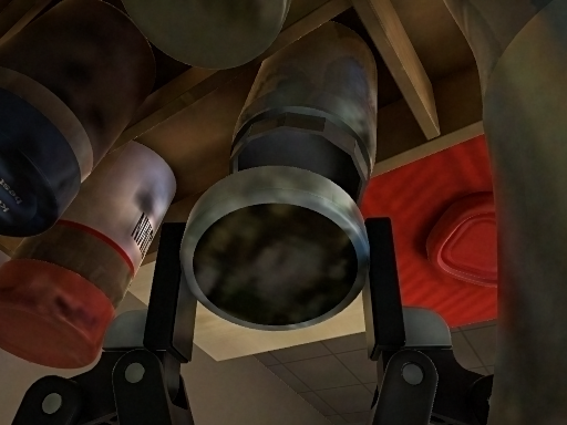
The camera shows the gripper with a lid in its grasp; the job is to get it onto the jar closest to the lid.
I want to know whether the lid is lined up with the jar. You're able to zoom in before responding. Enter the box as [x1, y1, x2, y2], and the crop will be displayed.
[80, 50, 420, 390]
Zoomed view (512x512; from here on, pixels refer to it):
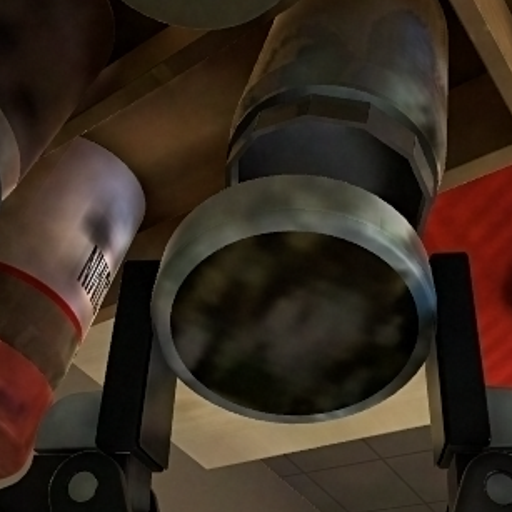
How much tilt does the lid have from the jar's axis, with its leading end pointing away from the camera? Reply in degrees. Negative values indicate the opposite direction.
9
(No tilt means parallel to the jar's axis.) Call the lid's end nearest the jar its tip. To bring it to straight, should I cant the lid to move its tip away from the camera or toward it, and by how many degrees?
Tip toward the camera, 9°
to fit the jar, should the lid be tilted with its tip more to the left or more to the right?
right
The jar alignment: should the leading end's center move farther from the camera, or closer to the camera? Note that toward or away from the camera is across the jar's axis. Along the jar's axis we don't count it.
farther
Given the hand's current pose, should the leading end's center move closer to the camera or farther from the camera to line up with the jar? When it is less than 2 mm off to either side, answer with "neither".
neither
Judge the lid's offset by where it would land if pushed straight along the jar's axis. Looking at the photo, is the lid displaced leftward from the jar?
Yes
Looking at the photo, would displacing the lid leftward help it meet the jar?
No
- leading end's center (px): (296, 291)
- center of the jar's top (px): (325, 204)
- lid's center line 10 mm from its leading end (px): (295, 325)
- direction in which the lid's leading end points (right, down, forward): [0.00, -0.60, 0.80]
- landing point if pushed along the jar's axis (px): (316, 197)
